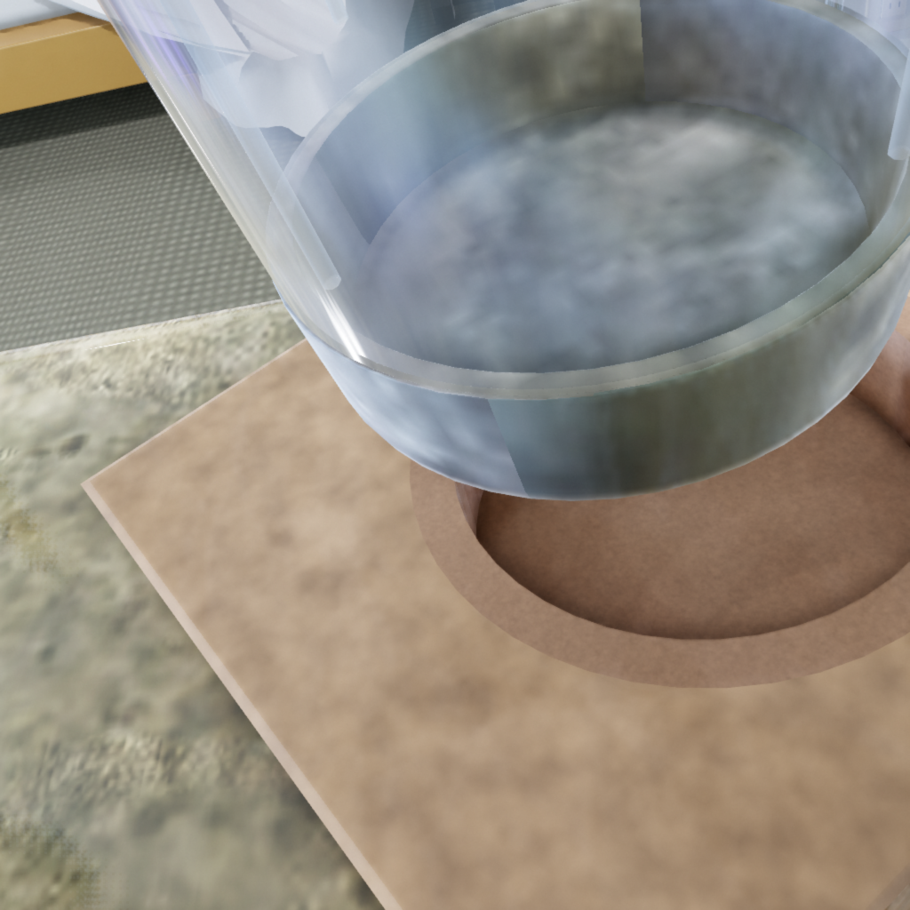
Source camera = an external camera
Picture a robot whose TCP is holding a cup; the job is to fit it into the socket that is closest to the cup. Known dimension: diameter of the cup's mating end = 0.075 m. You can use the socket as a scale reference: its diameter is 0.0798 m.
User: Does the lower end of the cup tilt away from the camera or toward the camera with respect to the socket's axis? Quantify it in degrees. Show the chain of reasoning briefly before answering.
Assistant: Lower end at (603, 287)
30 mm back along its center line: (567, 75)
If it were straight, that would be at (576, 67)
The difference has a component of 5.7 px toward the camera
At about 4.7 px/mm, that's 5.7 / 4.7 = 1.2 mm
Its upper end leans asin(1.2 / 30) = 2° that way, so its lower end points away from the camera
Final answer: 2 degrees away
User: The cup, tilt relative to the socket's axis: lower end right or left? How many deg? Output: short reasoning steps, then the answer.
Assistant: Lower end at (603, 287)
30 mm back along its center line: (567, 75)
If it were straight, that would be at (576, 67)
The difference has a component of 8.7 px left
At about 9.54 px/mm, that's 8.7 / 9.54 = 0.9 mm
Its upper end leans asin(0.9 / 30) = 2° that way, so its lower end points right
Final answer: 2 degrees right
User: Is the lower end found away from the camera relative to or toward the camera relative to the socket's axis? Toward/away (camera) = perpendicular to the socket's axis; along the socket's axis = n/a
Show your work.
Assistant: Lower end at (603, 287), socket at (690, 427)
Gap along the axis ≈ 41.6 mm
Pushed straight in, it lands at (628, 492)
Its miss has a component of 59.4 px toward the camera
Scale that way ≈ 4.69 px/mm
Offset = 59.4 / 4.69 = 12.7 mm
Final answer: Toward
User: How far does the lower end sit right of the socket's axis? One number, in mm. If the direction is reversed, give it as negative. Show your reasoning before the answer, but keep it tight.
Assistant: Lower end at (603, 287), socket at (690, 427)
Gap along the axis ≈ 41.6 mm
Pushed straight in, it lands at (628, 492)
Its miss has a component of 67.7 px left
Scale that way ≈ 6.34 px/mm
Offset = 67.7 / 6.34 = 10.7 mm
Final answer: -10.7
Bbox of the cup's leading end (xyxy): [343, 125, 898, 508]
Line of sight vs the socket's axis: 43 degrees
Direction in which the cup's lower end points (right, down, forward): [0.23, 0.62, 0.75]
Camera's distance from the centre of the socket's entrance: 17.0 cm
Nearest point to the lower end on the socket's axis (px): (680, 217)
